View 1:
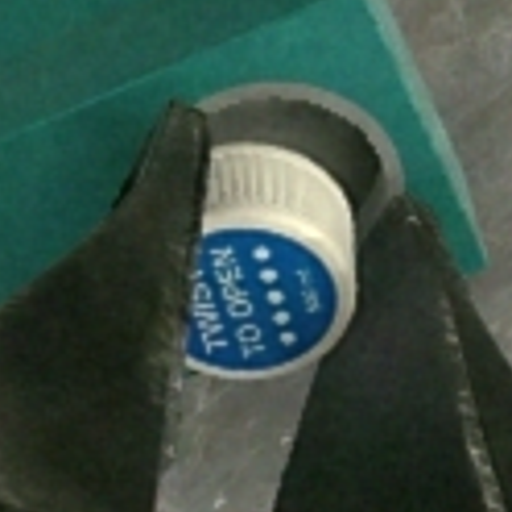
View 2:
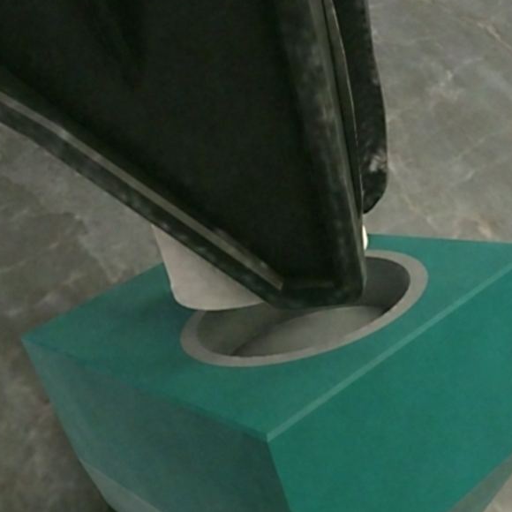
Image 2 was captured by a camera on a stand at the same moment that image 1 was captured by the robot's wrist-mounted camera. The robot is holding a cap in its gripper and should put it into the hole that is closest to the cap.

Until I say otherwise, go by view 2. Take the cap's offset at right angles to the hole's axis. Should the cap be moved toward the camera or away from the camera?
toward the camera
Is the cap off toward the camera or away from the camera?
away from the camera
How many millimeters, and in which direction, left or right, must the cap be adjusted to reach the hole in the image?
3 mm, right
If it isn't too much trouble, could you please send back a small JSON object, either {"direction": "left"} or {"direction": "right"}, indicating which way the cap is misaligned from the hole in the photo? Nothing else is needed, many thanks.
{"direction": "left"}
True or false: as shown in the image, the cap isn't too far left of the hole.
False
